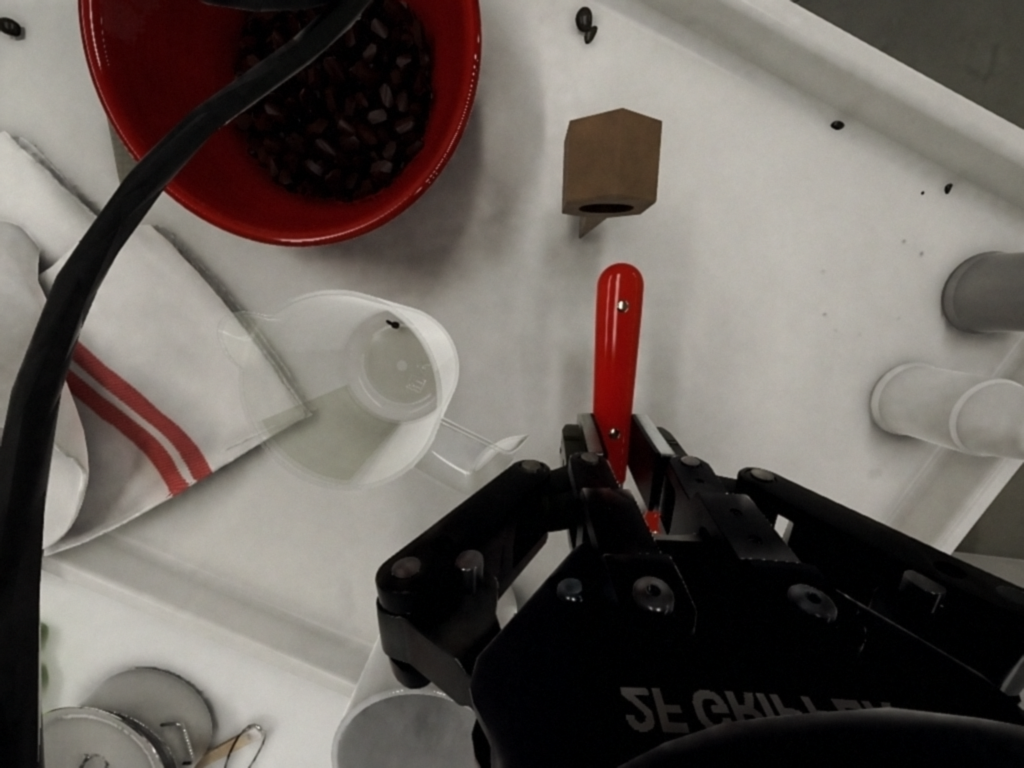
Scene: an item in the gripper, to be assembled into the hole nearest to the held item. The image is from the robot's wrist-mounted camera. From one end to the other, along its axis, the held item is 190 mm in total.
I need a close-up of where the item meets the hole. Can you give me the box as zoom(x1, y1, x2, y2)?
zoom(490, 150, 770, 430)
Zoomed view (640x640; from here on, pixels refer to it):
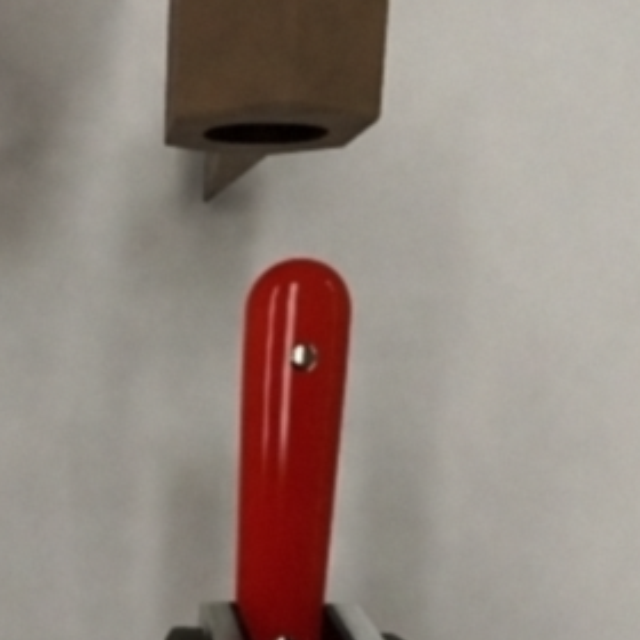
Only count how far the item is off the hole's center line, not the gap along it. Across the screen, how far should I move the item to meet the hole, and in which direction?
7.0 mm to the left
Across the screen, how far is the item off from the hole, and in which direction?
7.0 mm to the right
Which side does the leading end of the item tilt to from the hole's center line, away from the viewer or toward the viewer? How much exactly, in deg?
away, 3 degrees
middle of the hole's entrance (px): (265, 134)
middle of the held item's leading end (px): (301, 258)
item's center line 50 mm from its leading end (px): (281, 553)
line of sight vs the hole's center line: 77 degrees
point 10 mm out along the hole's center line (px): (262, 195)
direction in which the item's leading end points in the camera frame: [0.03, -0.99, -0.14]
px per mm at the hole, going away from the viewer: 1.4
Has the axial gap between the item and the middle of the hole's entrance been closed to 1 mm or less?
no
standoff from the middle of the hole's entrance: 21.0 mm
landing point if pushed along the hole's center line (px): (309, 124)
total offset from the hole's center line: 8.7 mm
